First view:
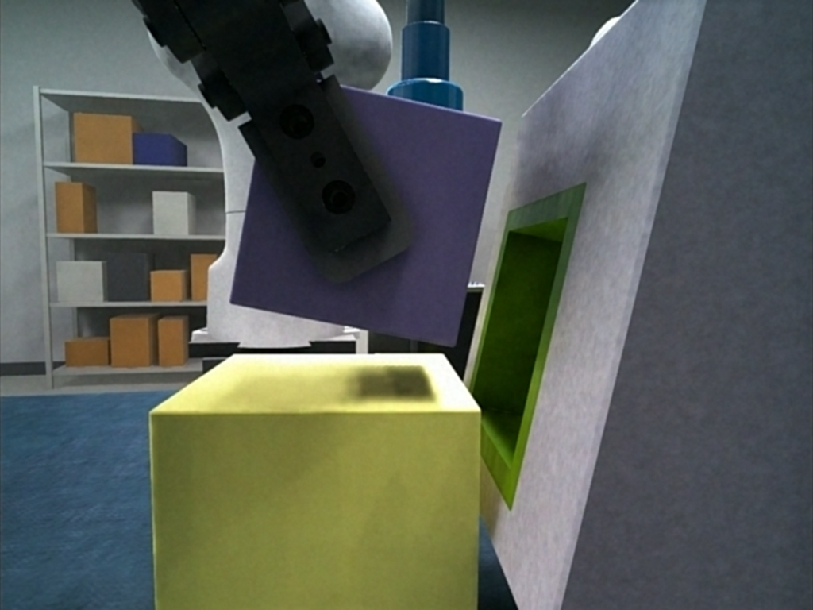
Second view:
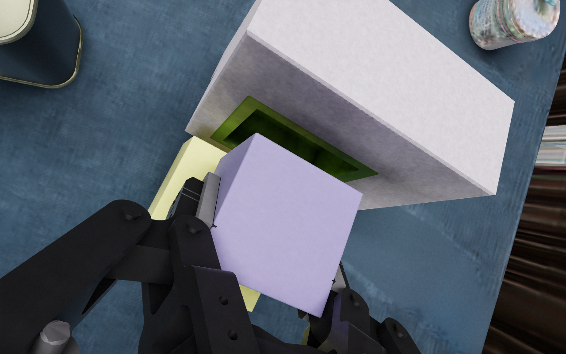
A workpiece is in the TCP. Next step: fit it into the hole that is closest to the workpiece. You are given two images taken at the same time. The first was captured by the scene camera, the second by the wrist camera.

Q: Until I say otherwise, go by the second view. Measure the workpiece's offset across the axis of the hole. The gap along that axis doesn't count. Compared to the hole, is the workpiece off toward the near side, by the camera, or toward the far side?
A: Toward the near side, 20 mm.

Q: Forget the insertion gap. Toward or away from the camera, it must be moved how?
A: Away from the camera

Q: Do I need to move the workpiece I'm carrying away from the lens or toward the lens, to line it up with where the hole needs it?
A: I need to move it away from the lens.

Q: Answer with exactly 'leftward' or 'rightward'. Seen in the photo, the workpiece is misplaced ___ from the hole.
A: rightward

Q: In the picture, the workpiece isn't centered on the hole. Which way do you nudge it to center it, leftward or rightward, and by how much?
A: Leftward, 4 mm
